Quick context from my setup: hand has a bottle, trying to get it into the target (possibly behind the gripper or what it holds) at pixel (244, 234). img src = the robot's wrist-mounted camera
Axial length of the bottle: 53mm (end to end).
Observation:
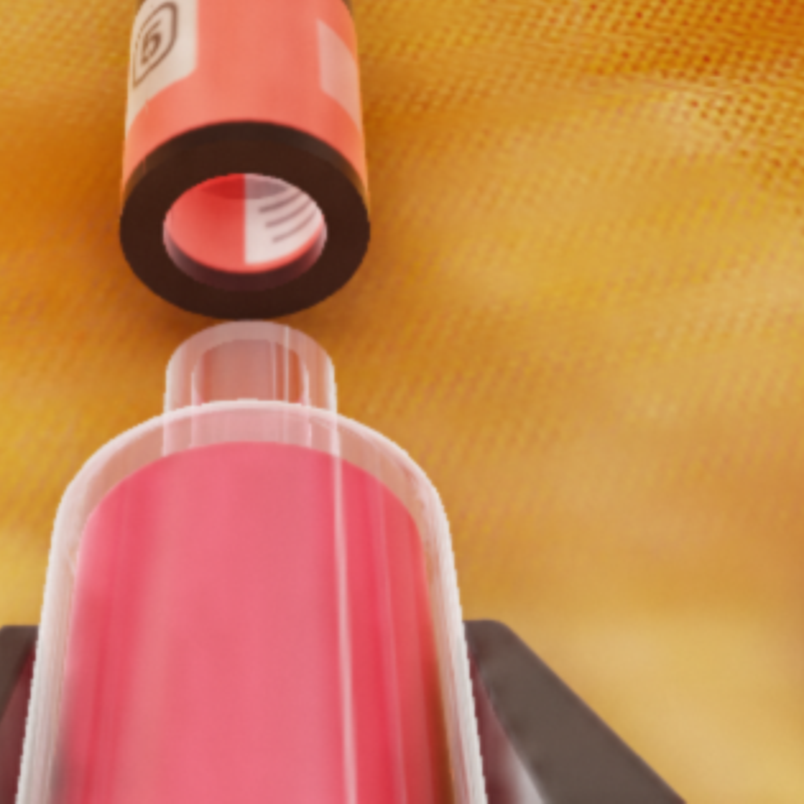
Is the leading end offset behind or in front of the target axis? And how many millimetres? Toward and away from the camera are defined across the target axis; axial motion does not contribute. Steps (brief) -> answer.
Leading end at (250, 378), target at (244, 234)
Gap along the axis ≈ 17.7 mm
Pushed straight in, it lands at (249, 221)
Its miss has a component of 13.3 px toward the viewer
Scale that way ≈ 8.46 px/mm
Offset = 13.3 / 8.46 = 1.6 mm
=> 1.6 mm in front
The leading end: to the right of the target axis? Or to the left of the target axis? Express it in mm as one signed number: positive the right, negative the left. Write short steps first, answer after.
Leading end at (250, 378), target at (244, 234)
Gap along the axis ≈ 17.7 mm
Pushed straight in, it lands at (249, 221)
Its miss has a component of 4.4 px to the right
Scale that way ≈ 11.67 px/mm
Offset = 4.4 / 11.67 = 0.4 mm
=> 0.4
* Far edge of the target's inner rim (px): (245, 291)
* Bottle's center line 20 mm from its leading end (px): (250, 598)
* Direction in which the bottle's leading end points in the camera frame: [0.01, -0.67, 0.74]
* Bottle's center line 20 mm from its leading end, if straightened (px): (251, 599)
